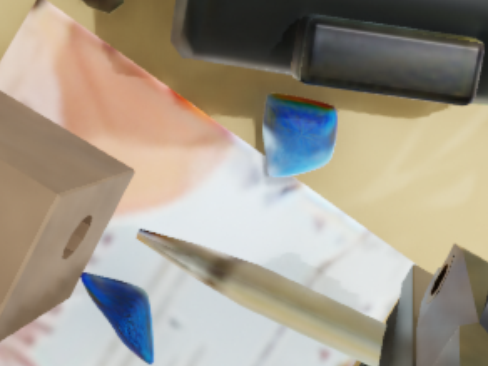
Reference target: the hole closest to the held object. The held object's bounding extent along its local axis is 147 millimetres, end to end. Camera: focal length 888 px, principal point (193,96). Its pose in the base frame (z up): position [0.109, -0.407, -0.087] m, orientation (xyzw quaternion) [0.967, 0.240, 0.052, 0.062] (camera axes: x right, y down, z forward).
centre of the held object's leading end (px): (137,233)
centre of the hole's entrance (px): (77,237)
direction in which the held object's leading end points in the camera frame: [-0.90, -0.43, -0.02]
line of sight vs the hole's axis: 76 degrees
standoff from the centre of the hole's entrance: 7.6 mm
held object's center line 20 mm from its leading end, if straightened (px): (231,289)
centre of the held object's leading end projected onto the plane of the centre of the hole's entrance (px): (103,212)

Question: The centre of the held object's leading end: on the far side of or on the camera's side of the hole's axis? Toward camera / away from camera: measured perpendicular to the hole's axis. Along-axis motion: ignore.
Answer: far side

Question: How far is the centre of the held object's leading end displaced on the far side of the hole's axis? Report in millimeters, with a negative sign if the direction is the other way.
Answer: 6.9

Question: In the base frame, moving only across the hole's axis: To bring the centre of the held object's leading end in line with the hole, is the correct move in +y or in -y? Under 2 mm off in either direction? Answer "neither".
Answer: -y

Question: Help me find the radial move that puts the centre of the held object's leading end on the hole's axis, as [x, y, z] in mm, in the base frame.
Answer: [-2.8, -4.1, 7.9]

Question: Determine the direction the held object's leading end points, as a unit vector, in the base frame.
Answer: [-0.99, -0.05, -0.10]

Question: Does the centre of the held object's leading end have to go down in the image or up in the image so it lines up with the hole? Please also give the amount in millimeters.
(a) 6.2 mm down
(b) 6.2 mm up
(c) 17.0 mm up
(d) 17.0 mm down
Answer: a

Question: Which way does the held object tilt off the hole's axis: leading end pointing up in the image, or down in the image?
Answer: down

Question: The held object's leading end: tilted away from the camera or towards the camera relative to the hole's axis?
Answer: towards

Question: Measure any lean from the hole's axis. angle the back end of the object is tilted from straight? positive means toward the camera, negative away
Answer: -12°
